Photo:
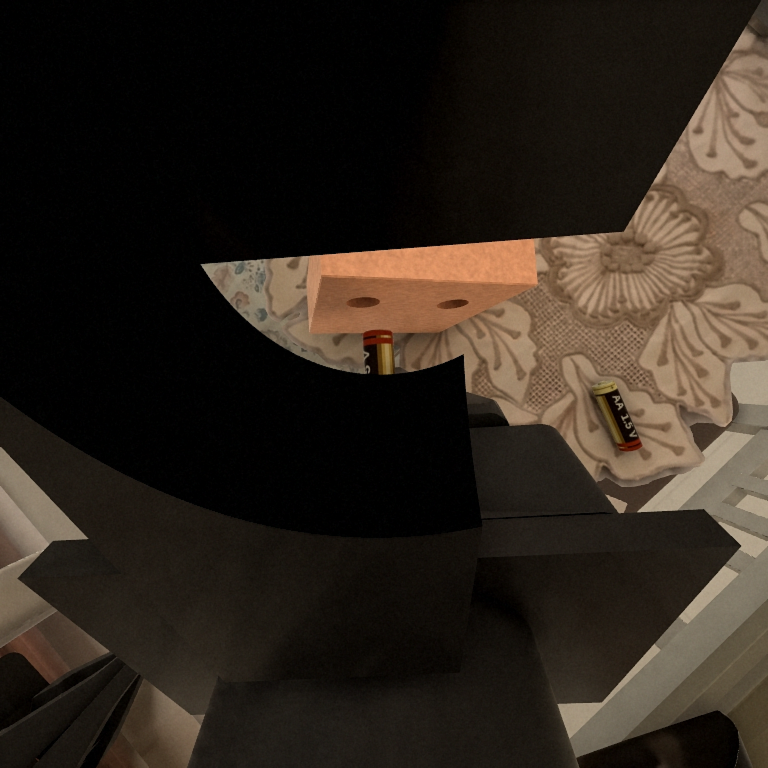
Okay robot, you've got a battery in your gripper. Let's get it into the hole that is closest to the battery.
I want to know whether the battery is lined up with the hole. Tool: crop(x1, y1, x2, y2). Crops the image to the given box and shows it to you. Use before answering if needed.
crop(310, 280, 440, 410)
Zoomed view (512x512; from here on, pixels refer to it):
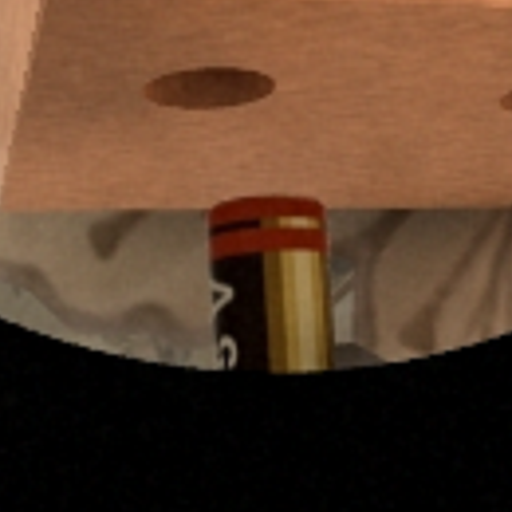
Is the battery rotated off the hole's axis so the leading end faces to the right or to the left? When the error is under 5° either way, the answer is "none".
none
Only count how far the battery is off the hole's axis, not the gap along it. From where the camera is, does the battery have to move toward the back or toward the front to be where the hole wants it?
back
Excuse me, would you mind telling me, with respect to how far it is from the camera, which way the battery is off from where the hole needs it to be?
Too near the camera
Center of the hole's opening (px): (209, 89)
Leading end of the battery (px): (265, 204)
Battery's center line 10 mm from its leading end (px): (270, 289)
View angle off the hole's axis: 73°
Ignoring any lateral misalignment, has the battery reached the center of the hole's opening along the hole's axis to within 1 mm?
No
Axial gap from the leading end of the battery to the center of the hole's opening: 14.8 mm
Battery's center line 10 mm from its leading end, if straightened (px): (271, 289)
